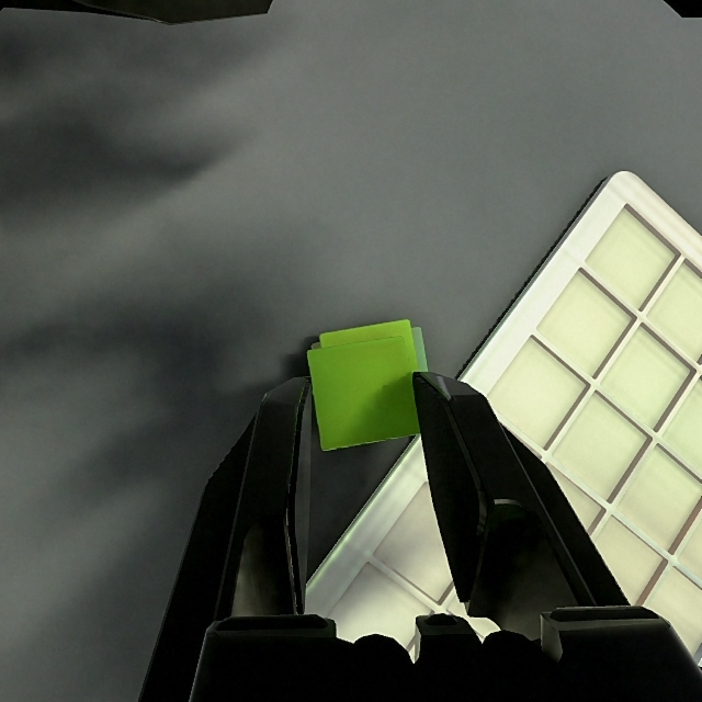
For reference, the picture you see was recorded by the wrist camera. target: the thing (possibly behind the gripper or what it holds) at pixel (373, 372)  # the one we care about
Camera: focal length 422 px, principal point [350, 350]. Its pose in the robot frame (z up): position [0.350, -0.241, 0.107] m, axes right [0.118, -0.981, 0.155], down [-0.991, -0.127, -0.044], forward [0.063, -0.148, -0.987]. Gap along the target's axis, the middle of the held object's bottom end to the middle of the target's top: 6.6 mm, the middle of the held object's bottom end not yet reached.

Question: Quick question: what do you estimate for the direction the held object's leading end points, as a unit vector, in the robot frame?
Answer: [-0.26, -0.14, -0.96]

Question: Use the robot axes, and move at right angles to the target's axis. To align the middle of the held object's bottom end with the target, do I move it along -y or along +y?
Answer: -y

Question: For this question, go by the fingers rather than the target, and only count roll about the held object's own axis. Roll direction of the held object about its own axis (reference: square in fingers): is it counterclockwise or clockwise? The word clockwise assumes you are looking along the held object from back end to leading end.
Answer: counterclockwise

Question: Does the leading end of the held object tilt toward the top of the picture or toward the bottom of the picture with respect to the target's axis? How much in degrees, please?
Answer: down, 16.0°

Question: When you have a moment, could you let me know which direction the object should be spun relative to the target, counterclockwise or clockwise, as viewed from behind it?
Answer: Counterclockwise

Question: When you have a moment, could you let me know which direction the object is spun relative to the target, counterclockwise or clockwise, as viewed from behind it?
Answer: Clockwise

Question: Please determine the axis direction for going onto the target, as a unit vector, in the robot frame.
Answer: [0.00, 0.00, -1.00]

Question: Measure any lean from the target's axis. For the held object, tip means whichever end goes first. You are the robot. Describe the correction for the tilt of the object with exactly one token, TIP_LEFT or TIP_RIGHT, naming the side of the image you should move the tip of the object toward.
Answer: TIP_LEFT

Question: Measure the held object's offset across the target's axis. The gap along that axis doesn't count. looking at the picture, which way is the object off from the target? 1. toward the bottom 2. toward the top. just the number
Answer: 1

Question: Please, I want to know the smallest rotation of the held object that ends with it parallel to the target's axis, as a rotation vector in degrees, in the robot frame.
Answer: [8, -15, 0]

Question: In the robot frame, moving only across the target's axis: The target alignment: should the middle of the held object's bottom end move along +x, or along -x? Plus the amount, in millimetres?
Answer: +x, 5.9 mm

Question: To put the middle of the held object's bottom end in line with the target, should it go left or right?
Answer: right

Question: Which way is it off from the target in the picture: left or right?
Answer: Left
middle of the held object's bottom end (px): [363, 392]
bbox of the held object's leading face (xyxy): [307, 339, 423, 451]
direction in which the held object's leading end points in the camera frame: [-0.04, 0.32, 0.95]
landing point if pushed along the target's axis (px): [359, 391]
